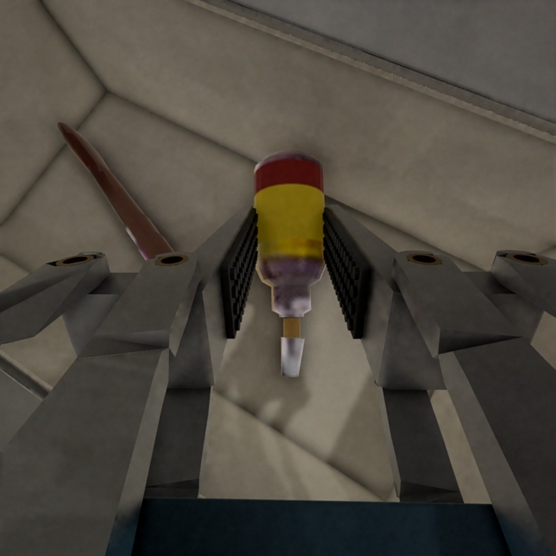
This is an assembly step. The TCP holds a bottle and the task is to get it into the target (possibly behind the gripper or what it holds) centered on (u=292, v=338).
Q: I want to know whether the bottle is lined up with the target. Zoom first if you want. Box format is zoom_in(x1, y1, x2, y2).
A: zoom_in(250, 260, 350, 360)
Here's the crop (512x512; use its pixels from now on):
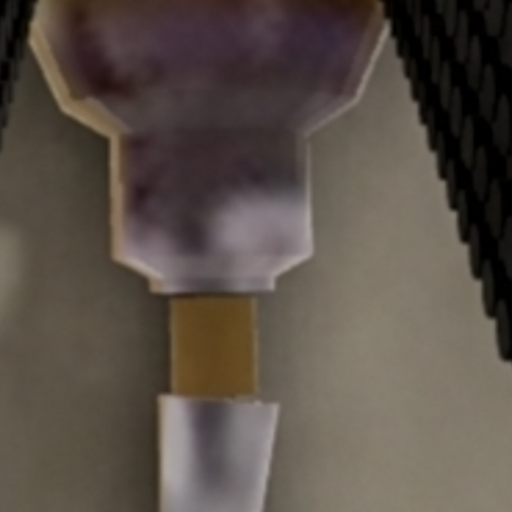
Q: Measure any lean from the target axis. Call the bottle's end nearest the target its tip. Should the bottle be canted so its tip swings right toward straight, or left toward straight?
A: Left
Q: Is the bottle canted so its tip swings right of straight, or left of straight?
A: Right
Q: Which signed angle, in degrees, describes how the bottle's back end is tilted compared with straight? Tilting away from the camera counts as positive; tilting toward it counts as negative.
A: -3.7°
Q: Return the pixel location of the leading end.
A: (215, 393)
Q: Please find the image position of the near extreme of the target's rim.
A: (218, 401)
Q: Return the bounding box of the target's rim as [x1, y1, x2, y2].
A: [170, 395, 267, 404]
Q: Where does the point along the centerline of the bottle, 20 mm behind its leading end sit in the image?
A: (210, 163)
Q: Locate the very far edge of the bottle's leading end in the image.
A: (215, 390)
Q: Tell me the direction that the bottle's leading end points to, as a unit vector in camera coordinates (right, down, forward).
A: [0.02, 0.99, -0.12]
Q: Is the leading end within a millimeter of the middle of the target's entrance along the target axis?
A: yes
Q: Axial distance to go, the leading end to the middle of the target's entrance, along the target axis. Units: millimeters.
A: 1 mm
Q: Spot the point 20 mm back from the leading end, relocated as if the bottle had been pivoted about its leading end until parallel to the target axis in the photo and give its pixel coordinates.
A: (232, 165)
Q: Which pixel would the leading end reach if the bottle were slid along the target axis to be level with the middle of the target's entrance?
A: (214, 400)
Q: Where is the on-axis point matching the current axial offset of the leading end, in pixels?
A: (218, 393)
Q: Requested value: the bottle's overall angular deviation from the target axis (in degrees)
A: 6.8°
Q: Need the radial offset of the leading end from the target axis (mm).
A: 3 mm
